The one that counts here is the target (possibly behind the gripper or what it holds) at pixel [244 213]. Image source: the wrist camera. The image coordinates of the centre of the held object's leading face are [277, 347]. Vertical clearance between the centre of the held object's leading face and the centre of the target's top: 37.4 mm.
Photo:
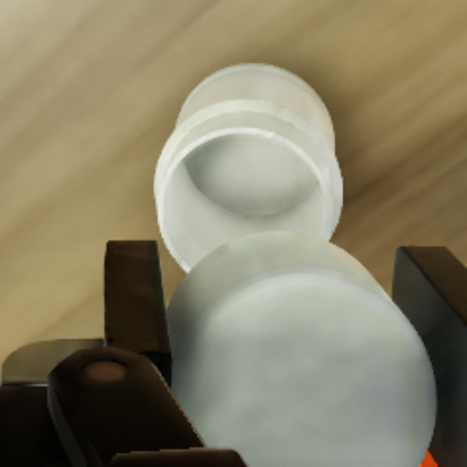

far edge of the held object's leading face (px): [272, 463]
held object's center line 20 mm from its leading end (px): [307, 406]
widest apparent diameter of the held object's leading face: 237 px
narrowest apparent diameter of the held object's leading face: 231 px
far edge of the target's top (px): [239, 296]
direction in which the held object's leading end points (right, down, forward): [0.01, -0.05, 1.00]
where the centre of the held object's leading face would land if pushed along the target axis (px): [279, 250]
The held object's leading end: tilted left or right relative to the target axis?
left
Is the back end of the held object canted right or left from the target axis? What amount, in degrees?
right, 11 degrees
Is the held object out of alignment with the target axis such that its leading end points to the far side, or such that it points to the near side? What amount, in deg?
far side, 6 degrees
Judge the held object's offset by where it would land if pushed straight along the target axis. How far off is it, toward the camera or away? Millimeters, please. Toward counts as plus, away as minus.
-6.0 mm
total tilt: 12 degrees
